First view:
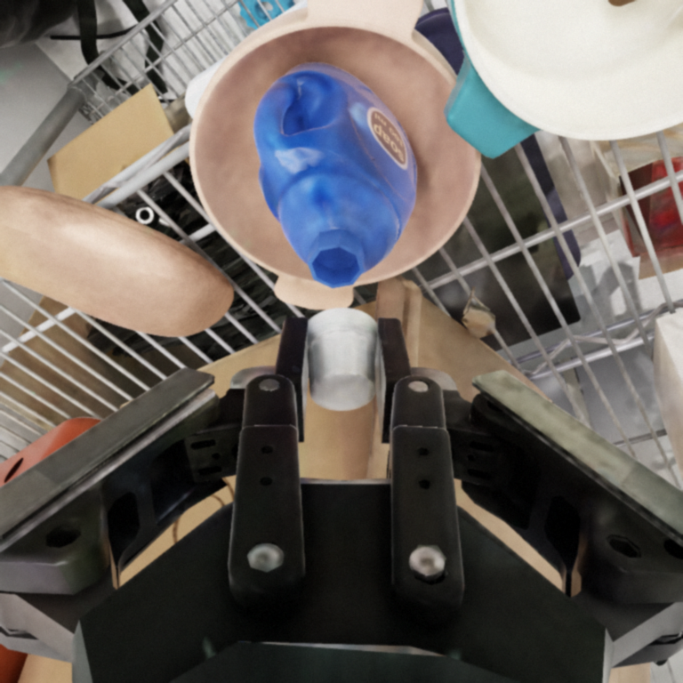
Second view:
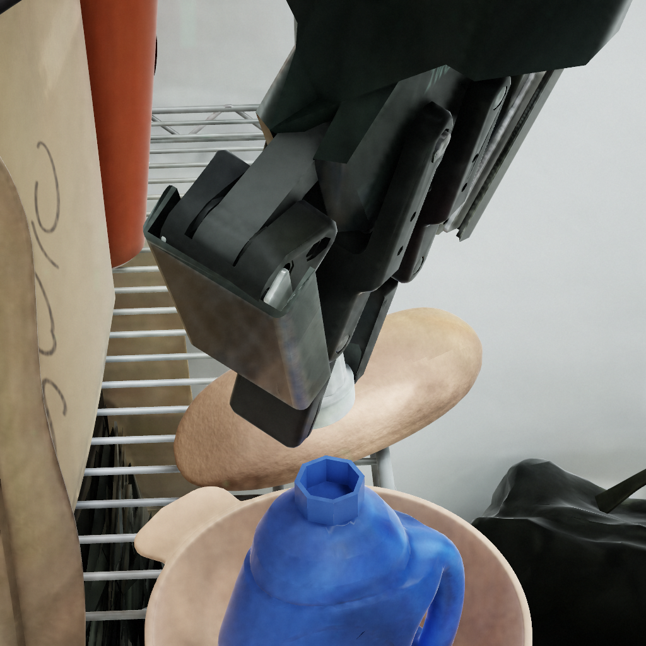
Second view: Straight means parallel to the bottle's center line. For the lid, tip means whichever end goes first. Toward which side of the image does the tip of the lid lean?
Right

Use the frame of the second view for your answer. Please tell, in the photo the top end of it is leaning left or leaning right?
left

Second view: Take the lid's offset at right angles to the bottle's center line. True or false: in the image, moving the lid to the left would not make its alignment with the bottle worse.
False

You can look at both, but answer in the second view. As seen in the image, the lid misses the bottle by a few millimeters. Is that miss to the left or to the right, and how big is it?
To the left, 5 mm

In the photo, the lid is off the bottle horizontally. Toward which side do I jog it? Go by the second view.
The right side
